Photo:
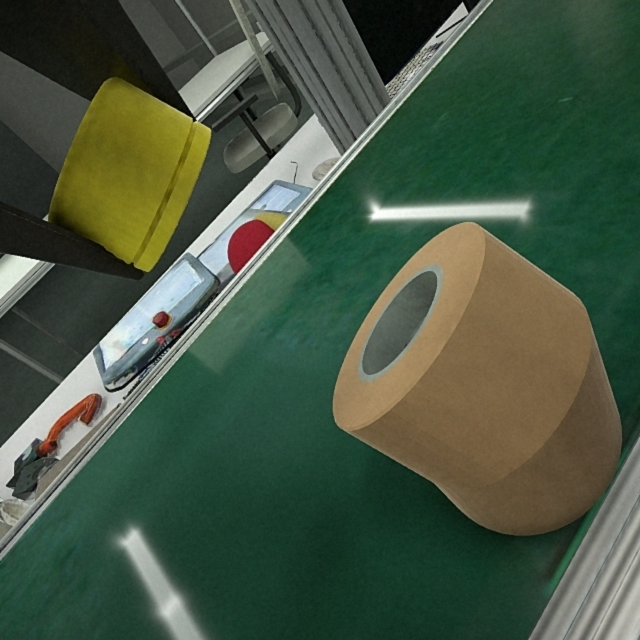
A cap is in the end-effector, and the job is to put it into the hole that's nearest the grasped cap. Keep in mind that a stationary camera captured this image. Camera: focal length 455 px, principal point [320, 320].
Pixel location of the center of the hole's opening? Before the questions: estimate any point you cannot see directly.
[397, 322]

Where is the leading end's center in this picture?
[177, 201]

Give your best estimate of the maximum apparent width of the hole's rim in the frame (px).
122

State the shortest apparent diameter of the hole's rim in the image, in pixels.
38

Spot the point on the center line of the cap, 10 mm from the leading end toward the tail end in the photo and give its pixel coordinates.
[129, 177]

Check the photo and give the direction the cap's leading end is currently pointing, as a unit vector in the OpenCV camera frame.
[0.82, 0.35, 0.45]

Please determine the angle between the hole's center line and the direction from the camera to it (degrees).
72

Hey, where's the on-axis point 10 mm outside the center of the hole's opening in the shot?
[368, 303]

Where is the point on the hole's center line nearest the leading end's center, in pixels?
[204, 197]

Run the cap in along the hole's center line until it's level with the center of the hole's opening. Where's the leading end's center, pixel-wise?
[415, 353]

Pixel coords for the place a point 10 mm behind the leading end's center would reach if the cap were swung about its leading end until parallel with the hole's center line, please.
[134, 173]

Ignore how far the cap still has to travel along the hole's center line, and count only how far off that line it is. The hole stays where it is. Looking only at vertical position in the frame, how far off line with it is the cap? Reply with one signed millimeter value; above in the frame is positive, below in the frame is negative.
-4.1 mm

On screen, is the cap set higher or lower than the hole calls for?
lower

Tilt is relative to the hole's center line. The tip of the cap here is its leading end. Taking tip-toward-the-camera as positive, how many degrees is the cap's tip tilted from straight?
-18 degrees

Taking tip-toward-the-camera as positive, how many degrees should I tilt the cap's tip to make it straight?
18 degrees

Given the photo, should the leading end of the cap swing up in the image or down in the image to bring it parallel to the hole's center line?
down

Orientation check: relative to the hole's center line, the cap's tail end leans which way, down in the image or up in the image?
down

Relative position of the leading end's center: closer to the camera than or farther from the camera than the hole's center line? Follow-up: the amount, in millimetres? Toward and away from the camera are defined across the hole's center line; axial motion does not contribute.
23.9 mm closer

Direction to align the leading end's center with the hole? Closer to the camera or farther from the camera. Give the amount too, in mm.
23.9 mm farther
